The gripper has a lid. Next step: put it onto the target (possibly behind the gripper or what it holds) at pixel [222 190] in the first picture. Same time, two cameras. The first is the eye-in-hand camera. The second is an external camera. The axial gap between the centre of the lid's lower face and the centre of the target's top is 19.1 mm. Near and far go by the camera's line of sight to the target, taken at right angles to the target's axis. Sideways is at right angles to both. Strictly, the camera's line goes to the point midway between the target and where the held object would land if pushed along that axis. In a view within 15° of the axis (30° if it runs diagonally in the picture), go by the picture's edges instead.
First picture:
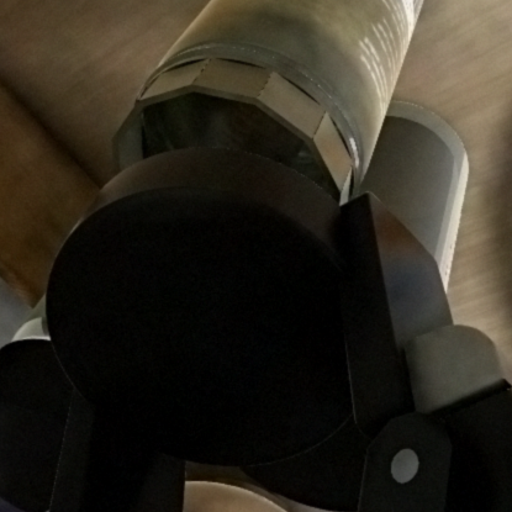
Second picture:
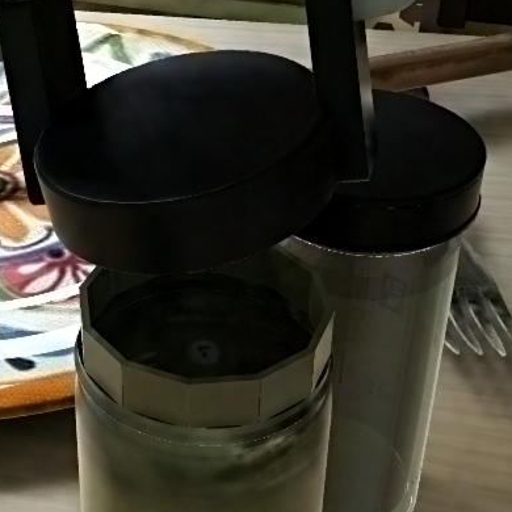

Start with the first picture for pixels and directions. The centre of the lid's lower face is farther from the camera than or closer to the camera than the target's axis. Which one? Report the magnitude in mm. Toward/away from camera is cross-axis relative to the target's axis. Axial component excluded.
farther, 0.3 mm
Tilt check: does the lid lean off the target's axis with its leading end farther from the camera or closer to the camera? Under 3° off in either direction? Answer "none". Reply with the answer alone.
farther
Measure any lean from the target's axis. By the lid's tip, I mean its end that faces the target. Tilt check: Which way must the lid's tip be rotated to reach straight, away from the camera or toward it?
The tip must be rotated 12° toward the camera.
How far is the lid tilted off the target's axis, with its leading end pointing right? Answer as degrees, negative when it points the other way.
-3
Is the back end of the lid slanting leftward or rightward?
It slants rightward.
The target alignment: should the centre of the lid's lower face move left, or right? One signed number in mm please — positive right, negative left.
-7.9
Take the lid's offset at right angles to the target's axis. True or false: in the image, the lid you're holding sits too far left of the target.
False
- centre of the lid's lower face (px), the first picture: (223, 286)
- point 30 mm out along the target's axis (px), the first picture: (153, 311)
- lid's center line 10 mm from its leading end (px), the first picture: (208, 325)
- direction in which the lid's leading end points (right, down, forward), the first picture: [0.15, -0.35, 0.92]
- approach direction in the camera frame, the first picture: [0.28, -0.49, 0.82]
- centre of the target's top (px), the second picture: (203, 298)
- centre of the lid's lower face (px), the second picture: (192, 183)
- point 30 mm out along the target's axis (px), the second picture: (207, 151)
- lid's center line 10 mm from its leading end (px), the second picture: (180, 135)
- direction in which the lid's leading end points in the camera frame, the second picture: [0.24, 0.84, 0.49]
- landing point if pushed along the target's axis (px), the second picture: (191, 273)
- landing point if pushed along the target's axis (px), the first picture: (259, 212)
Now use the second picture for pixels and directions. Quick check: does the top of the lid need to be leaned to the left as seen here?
No.
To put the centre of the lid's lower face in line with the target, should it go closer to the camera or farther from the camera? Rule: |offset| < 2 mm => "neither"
closer
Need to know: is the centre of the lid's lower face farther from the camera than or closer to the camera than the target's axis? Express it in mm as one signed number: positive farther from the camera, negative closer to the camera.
7.6
